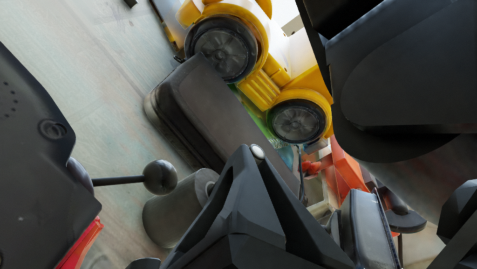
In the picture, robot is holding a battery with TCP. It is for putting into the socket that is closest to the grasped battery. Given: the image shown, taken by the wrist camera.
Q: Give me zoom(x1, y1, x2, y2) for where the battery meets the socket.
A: zoom(170, 140, 270, 240)
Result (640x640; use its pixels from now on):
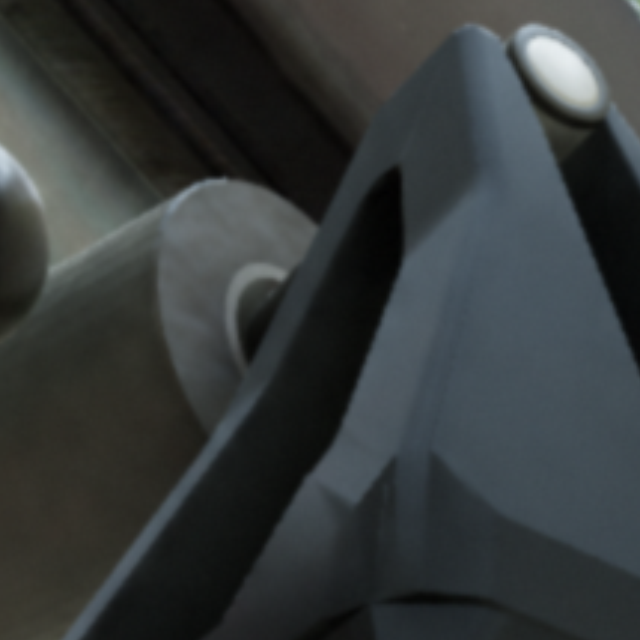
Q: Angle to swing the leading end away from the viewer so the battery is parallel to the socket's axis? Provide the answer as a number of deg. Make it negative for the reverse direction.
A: -9
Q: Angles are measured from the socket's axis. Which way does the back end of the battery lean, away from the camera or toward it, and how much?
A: Toward the camera, 9 degrees.
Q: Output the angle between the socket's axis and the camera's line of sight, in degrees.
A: 56°
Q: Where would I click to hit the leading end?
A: (281, 361)
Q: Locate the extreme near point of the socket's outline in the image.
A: (248, 368)
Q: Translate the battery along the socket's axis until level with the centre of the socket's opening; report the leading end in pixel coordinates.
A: (272, 366)
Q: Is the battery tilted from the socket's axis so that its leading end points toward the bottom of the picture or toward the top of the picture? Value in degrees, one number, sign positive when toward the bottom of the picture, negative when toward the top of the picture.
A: 14
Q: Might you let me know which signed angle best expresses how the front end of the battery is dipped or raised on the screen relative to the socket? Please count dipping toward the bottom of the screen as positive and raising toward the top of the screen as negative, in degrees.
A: +14°
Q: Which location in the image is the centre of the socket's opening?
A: (287, 347)
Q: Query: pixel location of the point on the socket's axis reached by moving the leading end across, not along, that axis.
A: (296, 343)
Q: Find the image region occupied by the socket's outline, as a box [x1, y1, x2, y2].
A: [236, 277, 337, 420]
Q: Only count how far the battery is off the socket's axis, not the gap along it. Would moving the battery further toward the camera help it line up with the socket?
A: No
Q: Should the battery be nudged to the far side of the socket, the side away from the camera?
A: Yes
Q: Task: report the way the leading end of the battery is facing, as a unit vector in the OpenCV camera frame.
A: [-0.57, 0.64, 0.51]
